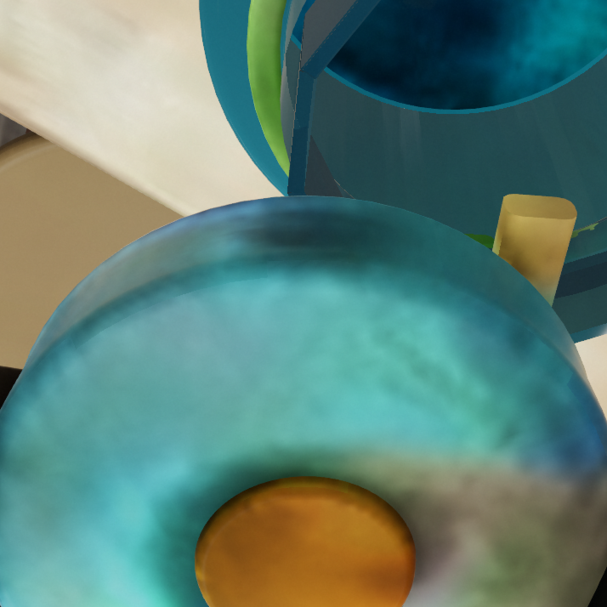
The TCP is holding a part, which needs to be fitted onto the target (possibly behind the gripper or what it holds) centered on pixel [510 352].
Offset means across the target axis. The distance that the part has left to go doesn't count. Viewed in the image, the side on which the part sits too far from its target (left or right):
Left
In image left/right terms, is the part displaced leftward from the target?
Yes
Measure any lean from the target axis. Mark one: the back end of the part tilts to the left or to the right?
right
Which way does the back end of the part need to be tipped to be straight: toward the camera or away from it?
The back end needs to be tipped away from the camera.
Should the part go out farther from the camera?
No
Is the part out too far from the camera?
Yes
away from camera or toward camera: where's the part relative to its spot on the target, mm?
away from camera, 1 mm
